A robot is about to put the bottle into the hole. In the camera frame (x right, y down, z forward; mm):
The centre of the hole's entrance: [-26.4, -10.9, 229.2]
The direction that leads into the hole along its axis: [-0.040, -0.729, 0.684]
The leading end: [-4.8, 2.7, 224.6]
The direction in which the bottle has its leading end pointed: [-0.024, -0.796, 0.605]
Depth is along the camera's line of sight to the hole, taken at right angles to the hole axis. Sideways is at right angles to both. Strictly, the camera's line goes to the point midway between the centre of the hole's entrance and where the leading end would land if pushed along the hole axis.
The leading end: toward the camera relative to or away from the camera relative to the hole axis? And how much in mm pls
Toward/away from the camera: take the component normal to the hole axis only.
4.7 mm away
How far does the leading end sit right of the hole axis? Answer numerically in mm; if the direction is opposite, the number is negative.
+21.4
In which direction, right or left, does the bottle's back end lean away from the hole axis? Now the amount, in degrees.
1 deg left
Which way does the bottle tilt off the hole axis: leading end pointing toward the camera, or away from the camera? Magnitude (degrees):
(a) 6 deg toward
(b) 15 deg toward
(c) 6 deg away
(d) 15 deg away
a
